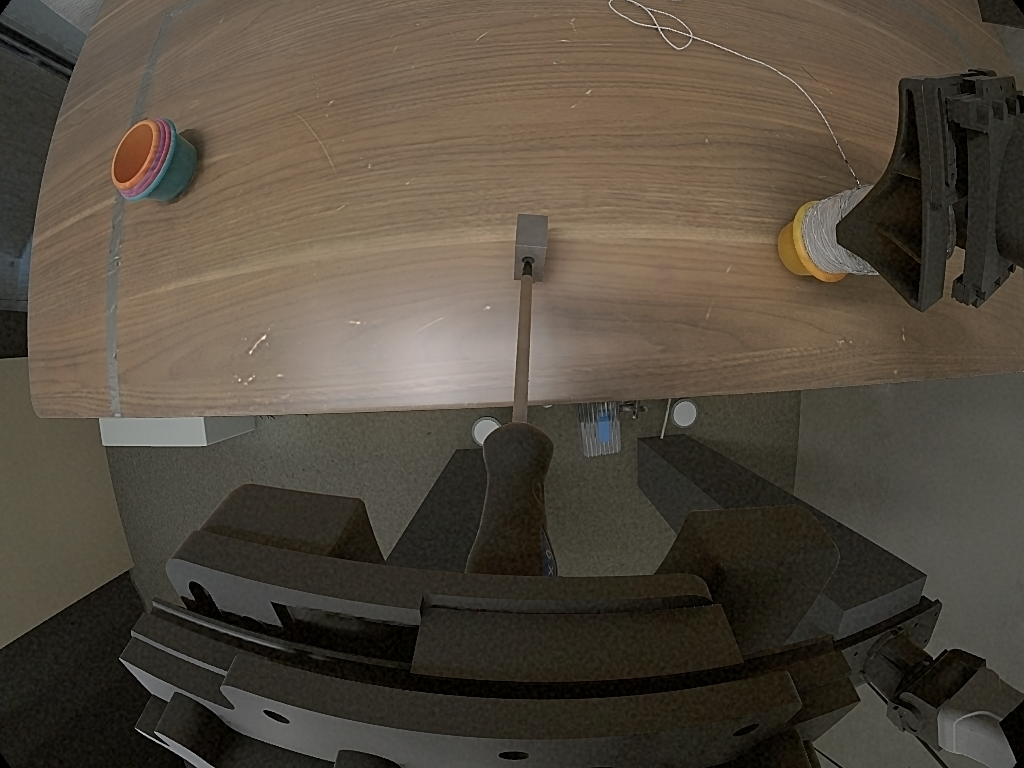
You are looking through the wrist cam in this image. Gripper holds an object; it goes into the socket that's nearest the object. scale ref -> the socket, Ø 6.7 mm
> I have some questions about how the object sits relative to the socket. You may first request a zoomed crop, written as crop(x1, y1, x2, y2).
crop(480, 220, 580, 320)
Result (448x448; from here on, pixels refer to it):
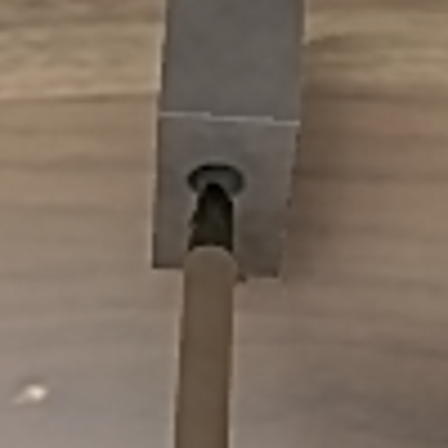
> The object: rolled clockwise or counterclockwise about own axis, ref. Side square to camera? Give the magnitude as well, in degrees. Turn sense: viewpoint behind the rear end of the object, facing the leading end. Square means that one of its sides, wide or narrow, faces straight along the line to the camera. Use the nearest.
Unclear from this view: probably between 23° clockwise and 12° counterclockwise. A closer look or another angle would help.
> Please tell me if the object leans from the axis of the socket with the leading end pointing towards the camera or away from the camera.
away
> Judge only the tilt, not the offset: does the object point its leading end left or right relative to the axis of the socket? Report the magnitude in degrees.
0°
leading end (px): (213, 185)
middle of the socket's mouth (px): (215, 181)
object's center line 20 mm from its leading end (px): (207, 299)
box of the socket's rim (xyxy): [188, 164, 243, 197]
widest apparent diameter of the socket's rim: 54 px
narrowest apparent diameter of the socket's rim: 33 px
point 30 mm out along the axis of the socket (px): (203, 385)
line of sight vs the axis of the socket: 52°
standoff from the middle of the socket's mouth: 0 mm
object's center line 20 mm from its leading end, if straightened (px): (205, 317)
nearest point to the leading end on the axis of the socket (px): (215, 182)
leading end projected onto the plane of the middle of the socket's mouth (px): (213, 183)
